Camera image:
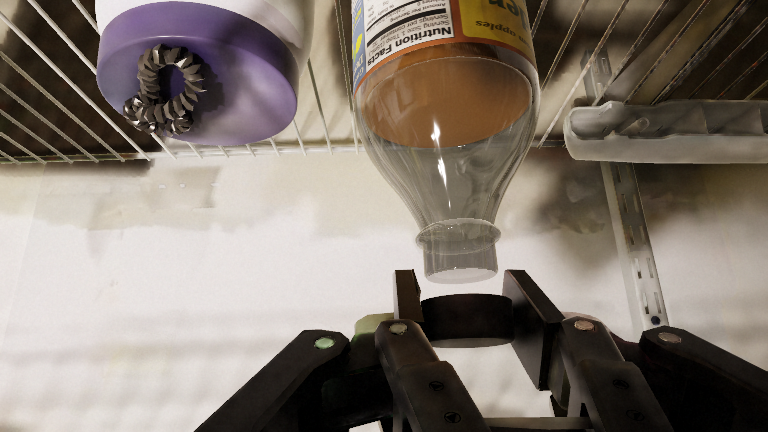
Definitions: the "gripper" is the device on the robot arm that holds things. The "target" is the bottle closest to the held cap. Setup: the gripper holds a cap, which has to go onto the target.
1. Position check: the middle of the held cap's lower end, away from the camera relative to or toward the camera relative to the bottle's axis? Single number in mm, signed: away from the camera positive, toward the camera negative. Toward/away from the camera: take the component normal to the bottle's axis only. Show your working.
Leading end at (464, 303), bottle at (460, 277)
Gap along the axis ≈ 9.2 mm
Pushed straight on, it lands at (461, 275)
Its miss has a component of 2.1 px toward the camera
Scale that way ≈ 0.69 px/mm
Offset = 2.1 / 0.69 = 3.0 mm
Answer: -3.0
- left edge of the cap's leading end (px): (417, 305)
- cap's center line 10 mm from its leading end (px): (466, 334)
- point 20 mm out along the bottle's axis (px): (465, 338)
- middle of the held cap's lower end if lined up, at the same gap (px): (463, 304)
